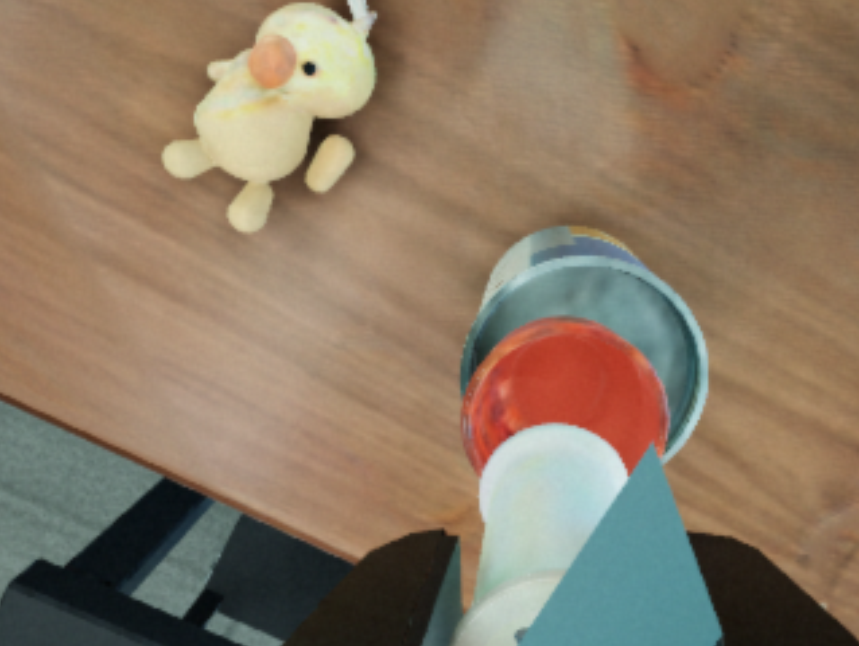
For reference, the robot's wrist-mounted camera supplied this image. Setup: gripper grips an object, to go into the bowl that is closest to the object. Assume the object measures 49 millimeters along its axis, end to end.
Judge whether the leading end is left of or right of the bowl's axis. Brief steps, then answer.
Leading end at (554, 493), bowl at (565, 426)
Gap along the axis ≈ 21.6 mm
Pushed straight in, it lands at (551, 446)
Its miss has a component of 15.8 px left
Scale that way ≈ 4.44 px/mm
Offset = 15.8 / 4.44 = 3.6 mm
Answer: Left
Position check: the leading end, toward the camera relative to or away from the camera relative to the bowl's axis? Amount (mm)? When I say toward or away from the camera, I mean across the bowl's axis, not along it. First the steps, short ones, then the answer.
Leading end at (554, 493), bowl at (565, 426)
Gap along the axis ≈ 21.6 mm
Pushed straight in, it lands at (551, 446)
Its miss has a component of 18.6 px away from the camera
Scale that way ≈ 4.12 px/mm
Offset = 18.6 / 4.12 = 4.5 mm
Answer: Away, 4.5 mm
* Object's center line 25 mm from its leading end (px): (557, 569)
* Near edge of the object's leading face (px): (547, 423)
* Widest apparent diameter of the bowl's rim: 190 px
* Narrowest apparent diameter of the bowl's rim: 175 px
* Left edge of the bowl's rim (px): (470, 435)
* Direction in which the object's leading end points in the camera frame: [-0.01, -0.23, 0.97]
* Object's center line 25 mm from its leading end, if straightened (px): (560, 571)
